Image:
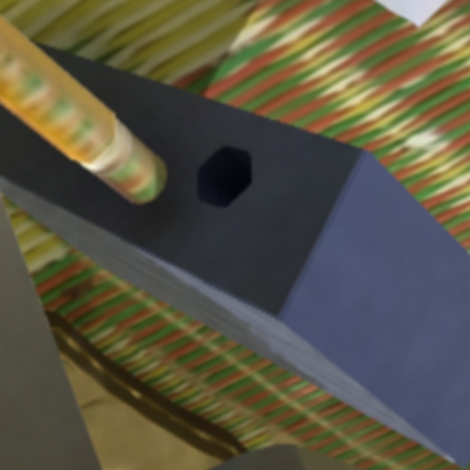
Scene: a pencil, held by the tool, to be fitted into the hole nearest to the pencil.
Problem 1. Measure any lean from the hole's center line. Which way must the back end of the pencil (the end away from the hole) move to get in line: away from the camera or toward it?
Away from the camera

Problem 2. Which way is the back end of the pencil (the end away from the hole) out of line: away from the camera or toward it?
Toward it

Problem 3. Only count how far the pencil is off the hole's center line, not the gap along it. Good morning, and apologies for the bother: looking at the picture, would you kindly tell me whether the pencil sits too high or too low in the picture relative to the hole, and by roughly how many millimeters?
Too low, by 7.0 mm

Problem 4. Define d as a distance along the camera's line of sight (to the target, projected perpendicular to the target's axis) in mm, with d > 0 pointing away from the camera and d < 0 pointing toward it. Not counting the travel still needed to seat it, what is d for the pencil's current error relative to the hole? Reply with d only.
6.4

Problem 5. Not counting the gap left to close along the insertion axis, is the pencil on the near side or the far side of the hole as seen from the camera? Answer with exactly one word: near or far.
far

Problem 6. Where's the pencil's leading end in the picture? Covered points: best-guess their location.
[148, 182]

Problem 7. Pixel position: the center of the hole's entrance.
[224, 176]

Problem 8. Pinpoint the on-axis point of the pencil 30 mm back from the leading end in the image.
[18, 74]

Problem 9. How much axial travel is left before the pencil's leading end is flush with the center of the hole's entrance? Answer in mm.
3.5 mm

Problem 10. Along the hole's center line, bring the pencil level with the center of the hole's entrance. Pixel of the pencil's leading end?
[162, 194]
